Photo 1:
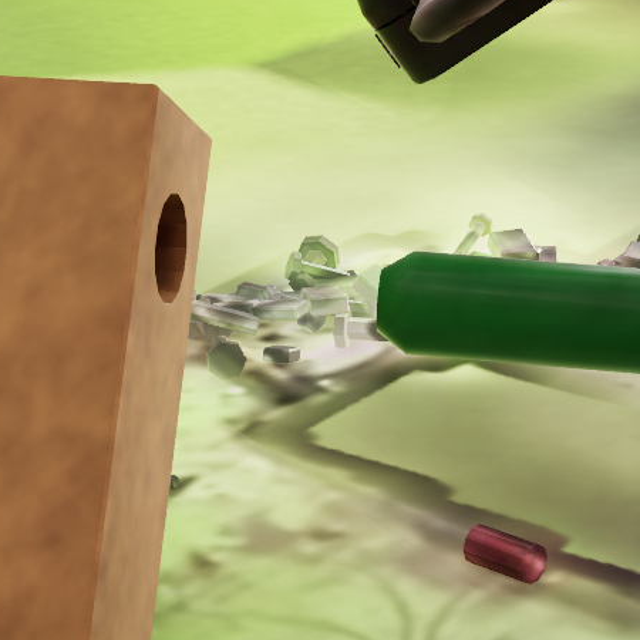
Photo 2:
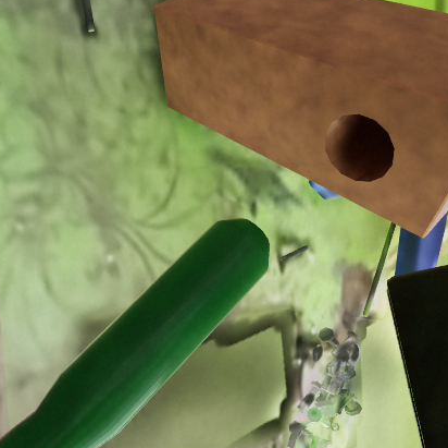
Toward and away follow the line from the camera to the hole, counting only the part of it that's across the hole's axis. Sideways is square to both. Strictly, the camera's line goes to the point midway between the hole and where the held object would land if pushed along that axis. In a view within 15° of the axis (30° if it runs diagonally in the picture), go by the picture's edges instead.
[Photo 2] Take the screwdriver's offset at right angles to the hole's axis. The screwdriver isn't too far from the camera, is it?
Yes, it is.

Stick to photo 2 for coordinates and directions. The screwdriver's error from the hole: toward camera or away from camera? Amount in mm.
Away from camera, 8.1 mm.

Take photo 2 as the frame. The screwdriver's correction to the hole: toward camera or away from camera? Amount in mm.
Toward camera, 8.1 mm.

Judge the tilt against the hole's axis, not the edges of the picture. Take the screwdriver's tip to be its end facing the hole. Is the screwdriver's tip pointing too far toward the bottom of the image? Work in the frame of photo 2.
No

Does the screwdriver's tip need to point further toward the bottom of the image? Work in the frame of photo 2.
Yes

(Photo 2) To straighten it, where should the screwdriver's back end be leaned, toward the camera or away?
It should be leaned toward the camera.
